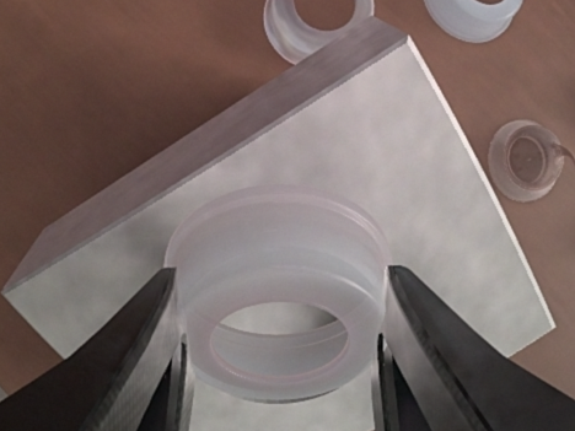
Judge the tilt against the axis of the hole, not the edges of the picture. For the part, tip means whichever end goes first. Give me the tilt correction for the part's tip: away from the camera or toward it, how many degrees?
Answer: Away from the camera, 12.9°
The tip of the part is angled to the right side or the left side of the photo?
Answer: It is angled to the right side.
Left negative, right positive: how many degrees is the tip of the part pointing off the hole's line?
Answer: 2.3°
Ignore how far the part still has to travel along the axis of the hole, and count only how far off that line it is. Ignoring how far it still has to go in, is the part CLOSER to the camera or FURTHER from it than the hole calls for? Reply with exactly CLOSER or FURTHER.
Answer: CLOSER
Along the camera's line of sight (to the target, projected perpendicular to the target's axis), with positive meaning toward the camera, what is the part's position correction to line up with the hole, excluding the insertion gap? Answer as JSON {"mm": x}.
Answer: {"mm": -21}
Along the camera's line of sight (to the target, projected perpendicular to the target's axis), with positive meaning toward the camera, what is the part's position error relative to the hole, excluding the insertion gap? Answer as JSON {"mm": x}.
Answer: {"mm": 21}
